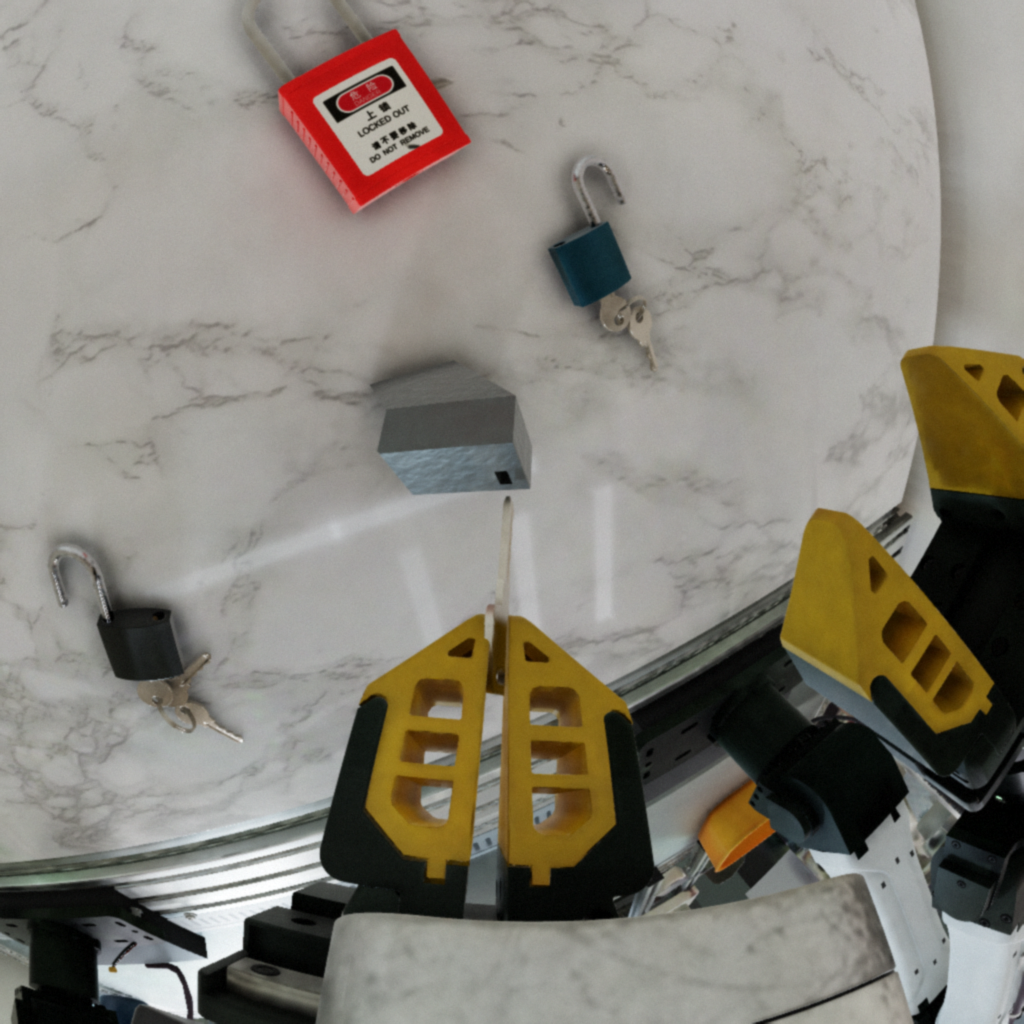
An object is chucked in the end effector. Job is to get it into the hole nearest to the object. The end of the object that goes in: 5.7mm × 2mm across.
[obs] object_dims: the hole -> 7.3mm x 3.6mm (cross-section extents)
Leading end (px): (509, 498)
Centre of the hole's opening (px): (503, 477)
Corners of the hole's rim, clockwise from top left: (493, 471), (506, 470), (512, 483), (500, 484)
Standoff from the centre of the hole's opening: 5.0 mm
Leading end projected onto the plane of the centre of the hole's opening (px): (510, 482)
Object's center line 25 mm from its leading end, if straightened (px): (503, 586)
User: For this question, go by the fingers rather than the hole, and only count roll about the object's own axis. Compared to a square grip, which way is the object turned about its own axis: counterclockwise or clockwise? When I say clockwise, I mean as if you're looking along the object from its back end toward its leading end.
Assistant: Counterclockwise
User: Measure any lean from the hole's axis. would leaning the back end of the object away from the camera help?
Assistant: no
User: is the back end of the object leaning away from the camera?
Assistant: yes
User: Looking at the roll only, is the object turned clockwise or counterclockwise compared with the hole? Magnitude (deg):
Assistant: 1 degree clockwise
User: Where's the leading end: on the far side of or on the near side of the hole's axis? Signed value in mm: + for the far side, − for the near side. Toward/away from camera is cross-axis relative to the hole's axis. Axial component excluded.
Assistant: +2.5
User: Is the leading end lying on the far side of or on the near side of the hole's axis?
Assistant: Far side
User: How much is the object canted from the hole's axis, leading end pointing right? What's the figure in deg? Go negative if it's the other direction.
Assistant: 0
